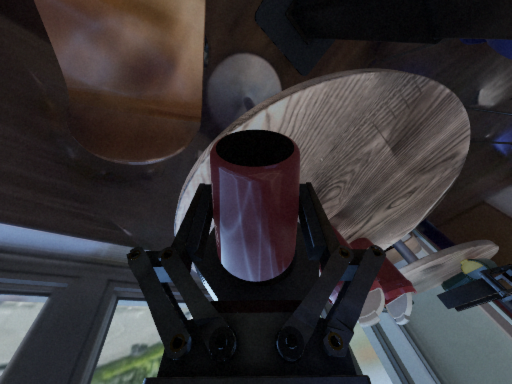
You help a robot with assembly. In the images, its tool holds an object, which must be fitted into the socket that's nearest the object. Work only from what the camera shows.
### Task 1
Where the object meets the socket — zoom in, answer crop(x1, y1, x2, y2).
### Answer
crop(110, 80, 370, 340)
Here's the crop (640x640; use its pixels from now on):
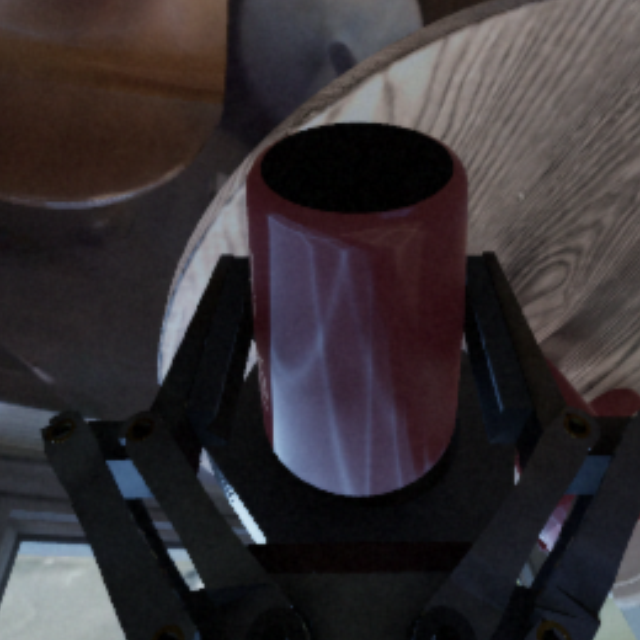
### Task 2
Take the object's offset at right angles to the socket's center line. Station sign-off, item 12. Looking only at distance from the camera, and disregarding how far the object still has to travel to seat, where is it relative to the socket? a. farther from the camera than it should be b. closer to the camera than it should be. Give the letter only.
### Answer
b
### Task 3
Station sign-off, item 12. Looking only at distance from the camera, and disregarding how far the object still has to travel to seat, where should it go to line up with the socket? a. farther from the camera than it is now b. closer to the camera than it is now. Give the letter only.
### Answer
a
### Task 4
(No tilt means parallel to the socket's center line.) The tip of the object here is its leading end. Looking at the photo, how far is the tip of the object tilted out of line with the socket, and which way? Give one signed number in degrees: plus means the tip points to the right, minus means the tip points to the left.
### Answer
3°
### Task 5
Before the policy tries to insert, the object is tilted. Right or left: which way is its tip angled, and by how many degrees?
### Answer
Right, 3 degrees
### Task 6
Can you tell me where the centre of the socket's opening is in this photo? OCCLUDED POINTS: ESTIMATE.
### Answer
(372, 416)
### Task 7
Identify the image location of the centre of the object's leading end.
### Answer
(359, 397)
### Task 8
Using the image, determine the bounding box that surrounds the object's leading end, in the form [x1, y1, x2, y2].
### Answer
[264, 326, 455, 496]
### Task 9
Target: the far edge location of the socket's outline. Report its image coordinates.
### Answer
(378, 348)
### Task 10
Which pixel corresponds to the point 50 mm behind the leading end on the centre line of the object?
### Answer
(358, 319)
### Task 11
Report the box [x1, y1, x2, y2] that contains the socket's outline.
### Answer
[284, 348, 459, 506]
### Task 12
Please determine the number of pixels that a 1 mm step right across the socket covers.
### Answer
2.0
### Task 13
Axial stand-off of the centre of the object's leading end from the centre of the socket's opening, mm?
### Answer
26.8 mm
